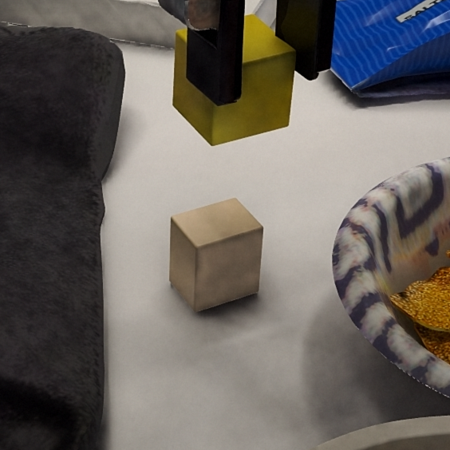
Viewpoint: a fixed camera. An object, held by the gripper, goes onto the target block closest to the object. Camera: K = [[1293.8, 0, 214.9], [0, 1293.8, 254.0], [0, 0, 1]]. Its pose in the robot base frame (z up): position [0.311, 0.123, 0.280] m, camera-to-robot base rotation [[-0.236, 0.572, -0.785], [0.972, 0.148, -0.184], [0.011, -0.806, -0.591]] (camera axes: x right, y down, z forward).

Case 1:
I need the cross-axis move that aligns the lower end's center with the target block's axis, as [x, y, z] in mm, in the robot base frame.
[0.6, -3.9, 0.0]
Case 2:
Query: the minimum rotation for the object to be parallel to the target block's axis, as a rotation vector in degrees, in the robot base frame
[1, -1, 0]
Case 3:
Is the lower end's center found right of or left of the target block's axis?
right
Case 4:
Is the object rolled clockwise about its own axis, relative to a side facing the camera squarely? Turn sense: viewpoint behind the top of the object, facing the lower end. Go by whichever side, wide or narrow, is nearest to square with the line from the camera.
no
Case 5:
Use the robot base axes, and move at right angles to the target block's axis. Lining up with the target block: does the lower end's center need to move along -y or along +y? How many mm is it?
-y, 4 mm
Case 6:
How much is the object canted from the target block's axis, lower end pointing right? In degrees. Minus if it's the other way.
-1.0
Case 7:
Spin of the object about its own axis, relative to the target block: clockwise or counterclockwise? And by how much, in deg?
counterclockwise, 0.2°
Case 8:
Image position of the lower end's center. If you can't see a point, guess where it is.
(230, 116)
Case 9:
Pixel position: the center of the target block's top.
(216, 220)
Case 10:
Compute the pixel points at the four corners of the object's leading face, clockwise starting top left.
(170, 106), (247, 87), (290, 127), (211, 148)
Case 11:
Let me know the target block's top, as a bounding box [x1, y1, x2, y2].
[168, 195, 265, 247]
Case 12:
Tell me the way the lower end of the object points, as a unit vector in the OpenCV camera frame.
[-0.03, 0.80, 0.60]
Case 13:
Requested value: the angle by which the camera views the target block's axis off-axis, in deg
55.2°
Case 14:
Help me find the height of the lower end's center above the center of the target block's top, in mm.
43 mm
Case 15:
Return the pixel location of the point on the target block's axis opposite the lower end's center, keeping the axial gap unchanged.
(218, 115)
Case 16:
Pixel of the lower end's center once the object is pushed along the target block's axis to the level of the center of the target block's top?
(228, 221)
